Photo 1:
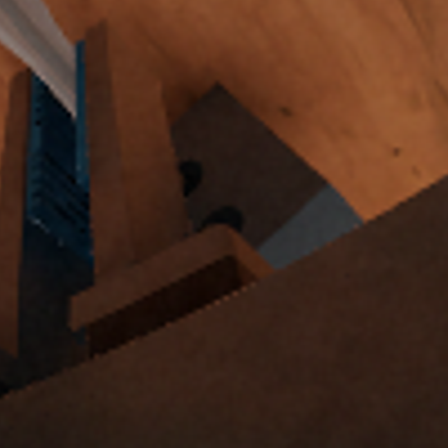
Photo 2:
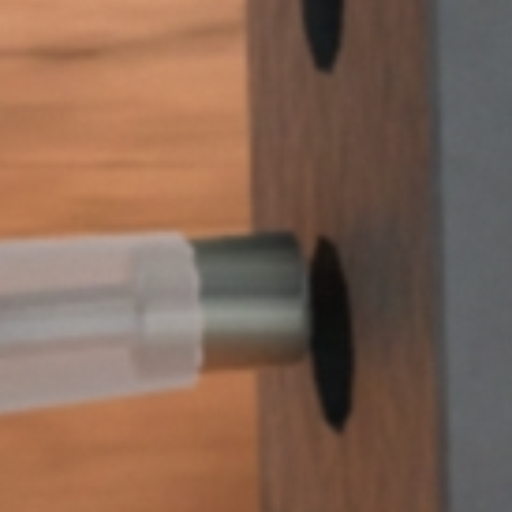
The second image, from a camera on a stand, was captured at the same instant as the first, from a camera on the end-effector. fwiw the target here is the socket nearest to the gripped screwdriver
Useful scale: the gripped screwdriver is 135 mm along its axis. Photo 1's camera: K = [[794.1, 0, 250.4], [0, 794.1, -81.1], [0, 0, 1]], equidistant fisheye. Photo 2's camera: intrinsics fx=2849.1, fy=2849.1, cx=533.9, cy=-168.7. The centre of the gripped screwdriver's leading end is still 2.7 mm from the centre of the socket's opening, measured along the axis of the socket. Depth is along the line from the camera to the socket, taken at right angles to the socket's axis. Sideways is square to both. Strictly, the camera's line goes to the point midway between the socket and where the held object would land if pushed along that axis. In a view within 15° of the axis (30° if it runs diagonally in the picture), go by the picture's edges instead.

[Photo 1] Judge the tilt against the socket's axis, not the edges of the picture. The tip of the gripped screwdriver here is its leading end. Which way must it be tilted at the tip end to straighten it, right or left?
right

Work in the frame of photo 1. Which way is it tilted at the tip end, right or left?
left

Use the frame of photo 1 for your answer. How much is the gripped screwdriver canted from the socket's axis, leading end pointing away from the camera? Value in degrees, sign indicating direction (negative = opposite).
-0.9

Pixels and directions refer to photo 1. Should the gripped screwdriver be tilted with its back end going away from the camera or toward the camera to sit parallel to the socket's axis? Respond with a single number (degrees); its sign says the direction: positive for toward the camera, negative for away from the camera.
+0.9

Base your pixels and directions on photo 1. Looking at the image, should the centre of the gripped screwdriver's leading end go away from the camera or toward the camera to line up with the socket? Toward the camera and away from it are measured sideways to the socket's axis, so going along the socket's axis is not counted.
away

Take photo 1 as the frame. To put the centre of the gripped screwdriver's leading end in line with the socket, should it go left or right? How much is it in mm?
right, 3.4 mm

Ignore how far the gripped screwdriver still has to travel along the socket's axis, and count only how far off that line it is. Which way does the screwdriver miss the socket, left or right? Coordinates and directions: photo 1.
left
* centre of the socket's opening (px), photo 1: (182, 180)
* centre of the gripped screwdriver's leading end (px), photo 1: (171, 188)
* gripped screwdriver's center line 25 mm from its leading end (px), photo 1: (111, 124)
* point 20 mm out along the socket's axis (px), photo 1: (134, 133)
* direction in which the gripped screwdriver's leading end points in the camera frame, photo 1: [0.51, 0.77, 0.39]
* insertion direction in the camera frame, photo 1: [0.53, 0.74, 0.42]
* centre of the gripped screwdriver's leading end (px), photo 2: (299, 297)
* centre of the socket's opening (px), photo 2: (330, 334)
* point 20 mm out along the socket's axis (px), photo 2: (29, 361)
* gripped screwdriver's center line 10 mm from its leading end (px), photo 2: (147, 312)
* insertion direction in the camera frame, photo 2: [0.95, -0.03, 0.30]
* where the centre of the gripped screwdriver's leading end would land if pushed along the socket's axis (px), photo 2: (340, 294)
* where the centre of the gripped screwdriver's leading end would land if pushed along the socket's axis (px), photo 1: (177, 194)

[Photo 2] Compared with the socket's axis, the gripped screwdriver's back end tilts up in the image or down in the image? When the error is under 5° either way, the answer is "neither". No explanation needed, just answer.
neither
